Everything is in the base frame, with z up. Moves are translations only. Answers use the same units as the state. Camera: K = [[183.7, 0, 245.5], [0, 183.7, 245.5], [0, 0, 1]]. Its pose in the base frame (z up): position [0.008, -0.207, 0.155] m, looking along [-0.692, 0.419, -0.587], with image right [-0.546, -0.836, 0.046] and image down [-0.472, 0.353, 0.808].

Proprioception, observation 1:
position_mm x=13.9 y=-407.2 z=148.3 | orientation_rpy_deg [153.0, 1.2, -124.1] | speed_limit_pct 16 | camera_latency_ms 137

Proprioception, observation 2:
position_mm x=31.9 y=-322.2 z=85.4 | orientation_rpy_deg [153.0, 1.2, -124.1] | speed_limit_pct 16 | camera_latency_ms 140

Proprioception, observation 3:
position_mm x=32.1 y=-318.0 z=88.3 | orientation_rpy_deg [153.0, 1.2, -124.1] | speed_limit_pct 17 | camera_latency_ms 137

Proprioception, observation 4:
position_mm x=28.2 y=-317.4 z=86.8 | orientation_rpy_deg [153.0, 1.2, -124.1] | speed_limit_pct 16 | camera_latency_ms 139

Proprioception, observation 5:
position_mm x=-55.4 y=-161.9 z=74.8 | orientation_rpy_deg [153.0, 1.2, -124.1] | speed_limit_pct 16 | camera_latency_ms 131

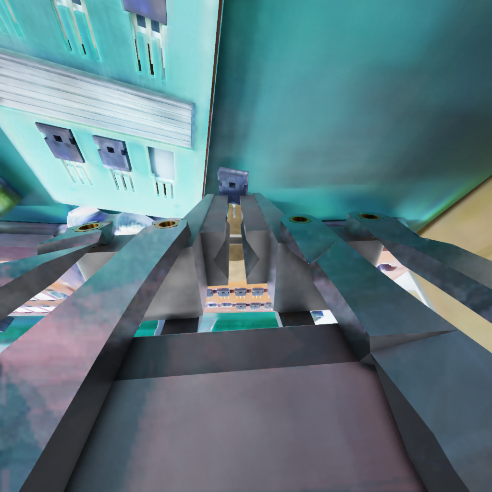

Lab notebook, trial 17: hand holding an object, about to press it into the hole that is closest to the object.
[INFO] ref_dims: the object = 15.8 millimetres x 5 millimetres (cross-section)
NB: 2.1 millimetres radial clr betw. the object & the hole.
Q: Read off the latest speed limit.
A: 16%
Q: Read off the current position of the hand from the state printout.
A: x=-55.4 y=-161.9 z=74.8
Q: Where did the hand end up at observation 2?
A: x=31.9 y=-322.2 z=85.4
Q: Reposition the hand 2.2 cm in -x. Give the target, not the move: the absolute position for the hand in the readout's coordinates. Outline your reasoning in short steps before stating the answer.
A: Now at x=-55.4 y=-161.9 z=74.8
Move by x=-22.0 y=0.0 z=0.0
x: -55.4 - 22.0 = -77.4
y: -161.9 + 0.0 = -161.9
z: 74.8 + 0.0 = 74.8
Answer: x=-77.4 y=-161.9 z=74.8
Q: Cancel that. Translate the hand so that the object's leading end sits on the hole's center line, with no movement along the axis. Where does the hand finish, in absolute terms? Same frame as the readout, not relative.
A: x=-55.2 y=-161.7 z=75.6
